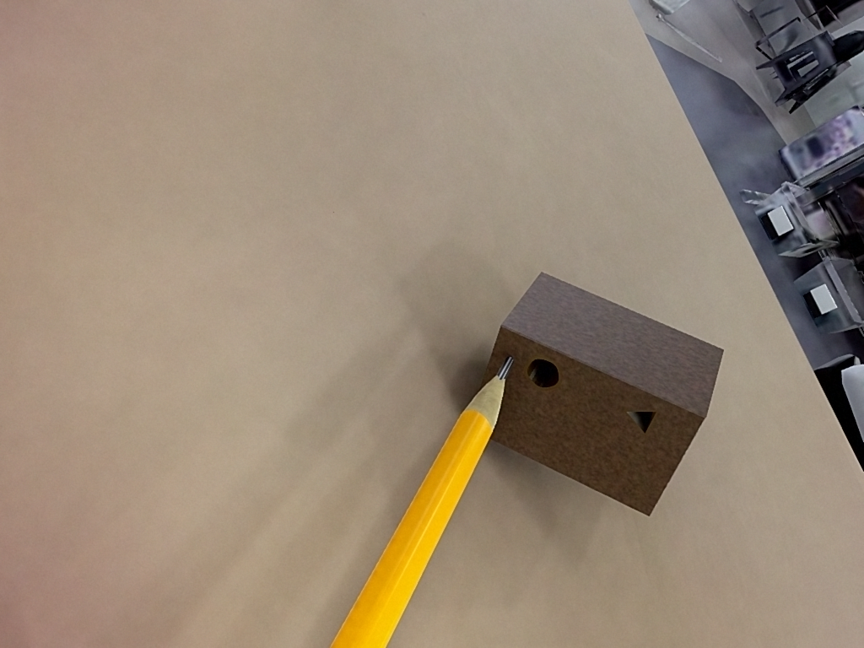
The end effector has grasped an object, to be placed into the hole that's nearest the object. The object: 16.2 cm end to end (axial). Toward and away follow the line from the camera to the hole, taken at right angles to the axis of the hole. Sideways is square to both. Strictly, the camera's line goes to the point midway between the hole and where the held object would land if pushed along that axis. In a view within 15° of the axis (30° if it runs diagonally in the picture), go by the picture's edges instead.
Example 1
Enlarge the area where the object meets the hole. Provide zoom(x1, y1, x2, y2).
zoom(420, 280, 600, 460)
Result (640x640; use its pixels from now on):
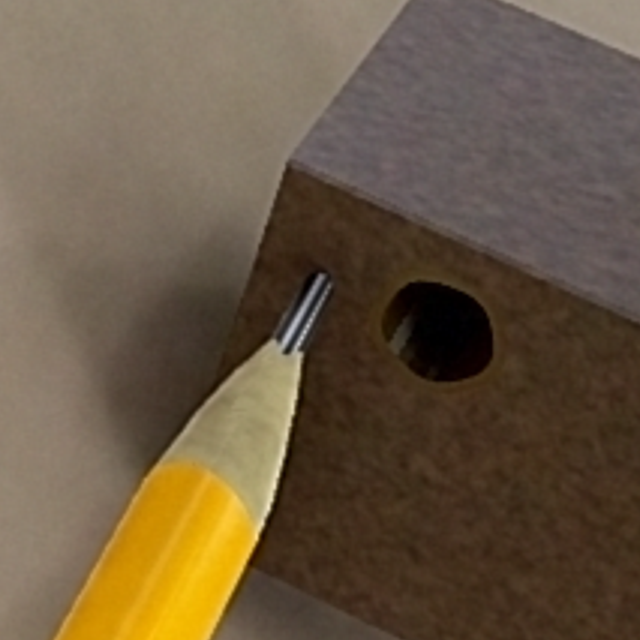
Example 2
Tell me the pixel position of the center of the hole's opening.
[437, 332]
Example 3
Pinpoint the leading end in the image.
[324, 276]
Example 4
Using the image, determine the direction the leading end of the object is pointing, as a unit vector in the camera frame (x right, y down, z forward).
[0.36, -0.49, 0.80]
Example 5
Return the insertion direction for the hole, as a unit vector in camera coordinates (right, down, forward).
[0.42, -0.45, 0.79]
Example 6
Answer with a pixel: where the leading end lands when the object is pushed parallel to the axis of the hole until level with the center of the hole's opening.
[326, 273]
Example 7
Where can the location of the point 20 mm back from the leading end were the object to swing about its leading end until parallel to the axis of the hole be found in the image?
[206, 447]
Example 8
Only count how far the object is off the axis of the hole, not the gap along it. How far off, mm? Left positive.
7.8 mm
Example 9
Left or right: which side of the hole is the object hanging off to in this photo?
left
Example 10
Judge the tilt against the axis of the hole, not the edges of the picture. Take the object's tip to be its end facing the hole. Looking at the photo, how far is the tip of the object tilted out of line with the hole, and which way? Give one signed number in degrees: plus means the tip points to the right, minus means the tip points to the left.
-4°
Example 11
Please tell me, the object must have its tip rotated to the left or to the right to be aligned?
To the right.
